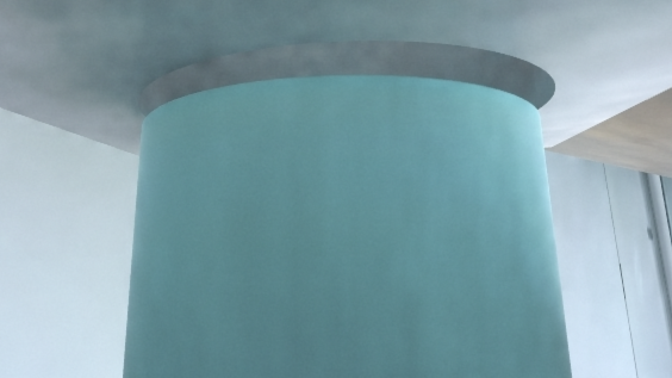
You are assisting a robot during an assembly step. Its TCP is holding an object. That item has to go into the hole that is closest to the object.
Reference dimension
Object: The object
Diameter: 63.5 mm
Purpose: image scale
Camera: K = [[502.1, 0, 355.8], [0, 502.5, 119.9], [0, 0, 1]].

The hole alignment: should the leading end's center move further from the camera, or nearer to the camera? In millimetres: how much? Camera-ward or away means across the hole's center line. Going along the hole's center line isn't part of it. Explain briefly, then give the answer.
Leading end at (343,135), hole at (348,114)
Gap along the axis ≈ 2.8 mm
Pushed straight in, it lands at (342,119)
Its miss has a component of 4.7 px further from the camera
Scale that way ≈ 1.38 px/mm
Offset = 4.7 / 1.38 = 3.4 mm
Answer: 3.4 mm nearer
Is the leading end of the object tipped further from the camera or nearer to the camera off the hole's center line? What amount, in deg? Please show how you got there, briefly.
If it were straight, the object would be seen about 79° from end-on
It's seen about 78° from end-on
Its back end leans 79 - 78 = 1° nearer to the camera, so its leading end points further from the camera
Answer: 1° further
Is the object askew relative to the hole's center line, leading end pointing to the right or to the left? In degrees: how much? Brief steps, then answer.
Leading end at (343,135)
30 mm back along its center line: (347,323)
If it were straight, that would be at (350,322)
The difference has a component of 2.3 px to the left
At about 6.38 px/mm, that's 2.3 / 6.38 = 0.4 mm
Its back end leans asin(0.4 / 30) = 1° that way, so its leading end points to the right
Answer: 1° right
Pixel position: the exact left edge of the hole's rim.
(153,122)
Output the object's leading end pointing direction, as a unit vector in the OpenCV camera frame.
[-0.03, -0.97, 0.24]
